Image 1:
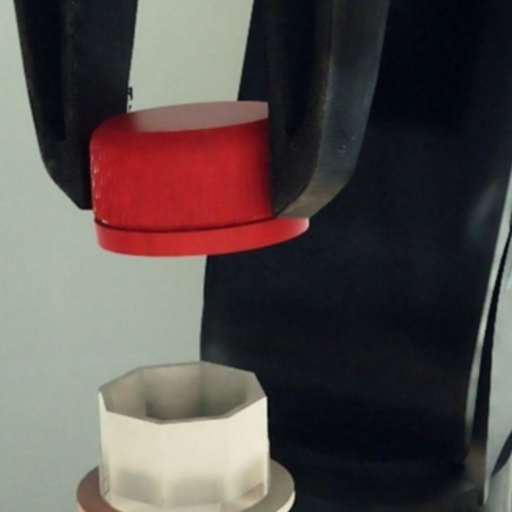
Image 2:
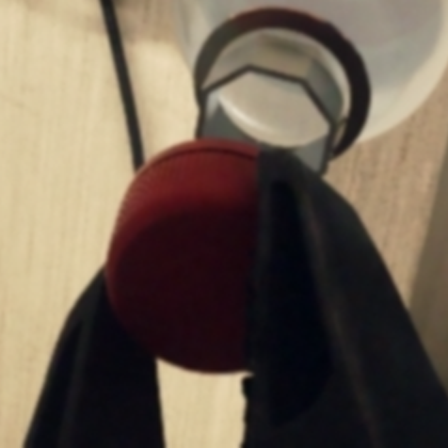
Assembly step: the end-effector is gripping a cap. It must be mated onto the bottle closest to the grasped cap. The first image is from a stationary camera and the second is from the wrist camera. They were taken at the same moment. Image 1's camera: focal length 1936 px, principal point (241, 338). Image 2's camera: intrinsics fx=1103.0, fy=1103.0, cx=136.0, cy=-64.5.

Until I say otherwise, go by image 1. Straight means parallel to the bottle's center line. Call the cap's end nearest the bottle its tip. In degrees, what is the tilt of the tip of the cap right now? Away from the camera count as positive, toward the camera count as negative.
-5.9°
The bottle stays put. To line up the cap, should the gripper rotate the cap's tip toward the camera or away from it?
Rotate the tip 5.9° away from the camera.
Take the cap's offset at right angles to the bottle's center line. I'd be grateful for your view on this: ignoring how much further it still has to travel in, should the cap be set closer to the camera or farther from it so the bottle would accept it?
farther
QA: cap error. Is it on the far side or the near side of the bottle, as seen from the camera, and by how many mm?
Near side, 0.8 mm
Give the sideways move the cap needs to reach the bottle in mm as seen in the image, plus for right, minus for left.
-4.0 mm
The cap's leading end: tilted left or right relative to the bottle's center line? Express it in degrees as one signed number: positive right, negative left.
3.0
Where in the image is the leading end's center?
(203, 232)
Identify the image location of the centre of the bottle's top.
(181, 391)
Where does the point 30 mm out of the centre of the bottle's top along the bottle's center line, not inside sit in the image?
(173, 199)
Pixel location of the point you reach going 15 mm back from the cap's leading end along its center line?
(194, 129)
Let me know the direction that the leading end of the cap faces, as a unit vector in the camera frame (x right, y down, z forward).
[0.08, 0.96, 0.26]
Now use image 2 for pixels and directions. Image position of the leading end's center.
(219, 227)
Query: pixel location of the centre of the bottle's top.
(263, 131)
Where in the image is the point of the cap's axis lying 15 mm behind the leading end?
(207, 286)
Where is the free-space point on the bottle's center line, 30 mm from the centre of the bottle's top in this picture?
(225, 227)
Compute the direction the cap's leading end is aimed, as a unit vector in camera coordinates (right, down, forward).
[0.18, -0.30, 0.94]
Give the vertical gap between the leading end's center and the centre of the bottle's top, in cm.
2.51 cm
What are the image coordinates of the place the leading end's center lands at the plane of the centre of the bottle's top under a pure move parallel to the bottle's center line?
(251, 148)
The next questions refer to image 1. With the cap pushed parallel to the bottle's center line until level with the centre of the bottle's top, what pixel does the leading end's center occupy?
(208, 392)
